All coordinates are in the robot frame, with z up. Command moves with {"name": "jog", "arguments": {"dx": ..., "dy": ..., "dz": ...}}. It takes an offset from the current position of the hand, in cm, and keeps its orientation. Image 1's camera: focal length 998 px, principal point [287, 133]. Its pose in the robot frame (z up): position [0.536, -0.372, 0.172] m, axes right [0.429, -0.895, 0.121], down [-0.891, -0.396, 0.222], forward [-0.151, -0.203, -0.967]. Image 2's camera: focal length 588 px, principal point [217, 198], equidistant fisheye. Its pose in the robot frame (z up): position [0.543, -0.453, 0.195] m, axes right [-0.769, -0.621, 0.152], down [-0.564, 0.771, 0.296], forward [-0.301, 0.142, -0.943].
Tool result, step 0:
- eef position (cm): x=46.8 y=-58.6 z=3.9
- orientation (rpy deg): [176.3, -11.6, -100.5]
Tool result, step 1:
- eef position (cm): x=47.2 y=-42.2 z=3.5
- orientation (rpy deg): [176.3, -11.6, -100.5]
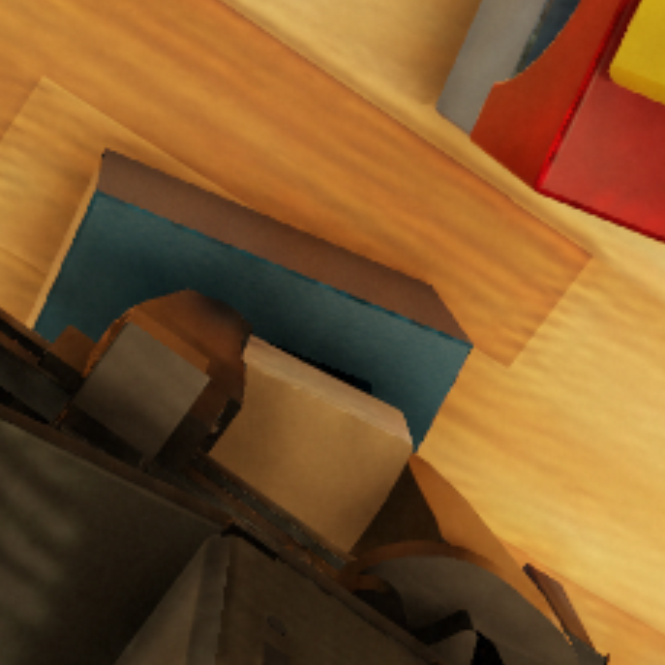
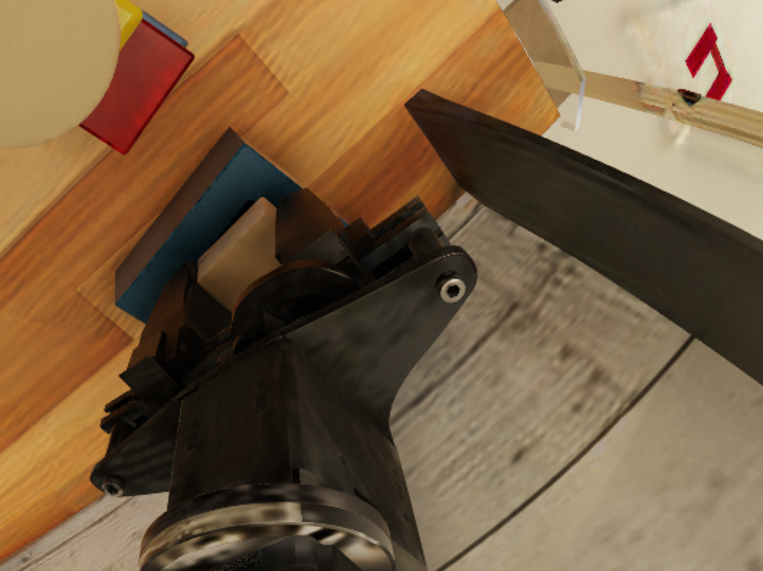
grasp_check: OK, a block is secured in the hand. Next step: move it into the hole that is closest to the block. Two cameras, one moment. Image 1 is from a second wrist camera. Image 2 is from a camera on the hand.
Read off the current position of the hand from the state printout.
x=47.2 y=-42.2 z=3.5
